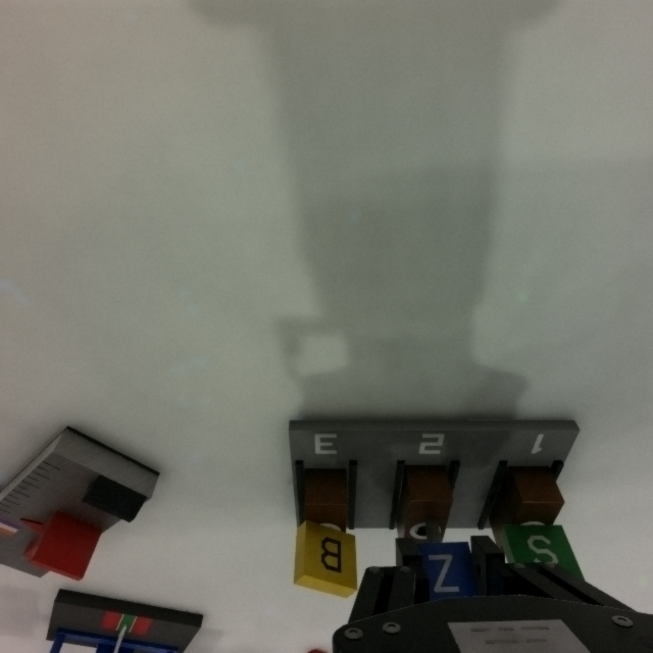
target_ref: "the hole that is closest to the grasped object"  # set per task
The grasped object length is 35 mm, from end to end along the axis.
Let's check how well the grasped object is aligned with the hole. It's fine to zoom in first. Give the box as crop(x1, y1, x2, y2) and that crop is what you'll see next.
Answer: crop(340, 460, 480, 600)
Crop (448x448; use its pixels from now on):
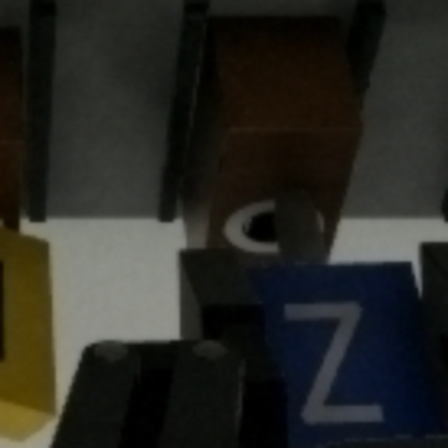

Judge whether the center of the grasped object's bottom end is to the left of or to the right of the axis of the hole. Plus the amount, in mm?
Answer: right, 3.1 mm

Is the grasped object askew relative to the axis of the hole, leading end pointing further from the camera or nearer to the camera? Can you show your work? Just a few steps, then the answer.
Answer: If it were straight, the grasped object would be seen about 61° from end-on
It's seen about 65° from end-on
Its tail end leans 65 - 61 = 4° further from the camera, so its leading end points nearer to the camera
Answer: nearer

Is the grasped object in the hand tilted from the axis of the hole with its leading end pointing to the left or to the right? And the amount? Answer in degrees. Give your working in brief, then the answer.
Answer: Leading end at (291, 196)
20 mm back along its center line: (321, 349)
If it were straight, that would be at (318, 344)
The difference has a component of 1.9 px to the right
At about 7.99 px/mm, that's 1.9 / 7.99 = 0.2 mm
Its tail end leans asin(0.2 / 20) = 1° that way, so its leading end points to the left
Answer: left, 1 degree

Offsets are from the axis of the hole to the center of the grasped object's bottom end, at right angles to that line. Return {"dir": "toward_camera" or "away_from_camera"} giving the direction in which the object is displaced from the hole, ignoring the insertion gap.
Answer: {"dir": "toward_camera"}

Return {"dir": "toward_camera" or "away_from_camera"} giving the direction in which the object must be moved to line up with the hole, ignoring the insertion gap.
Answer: {"dir": "away_from_camera"}
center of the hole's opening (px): (274, 227)
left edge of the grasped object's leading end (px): (272, 198)
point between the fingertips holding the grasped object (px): (327, 317)
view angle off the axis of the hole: 61 degrees
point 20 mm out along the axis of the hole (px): (299, 372)
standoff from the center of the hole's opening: 0.9 mm
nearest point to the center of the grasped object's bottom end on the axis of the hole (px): (275, 233)
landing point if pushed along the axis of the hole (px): (290, 189)
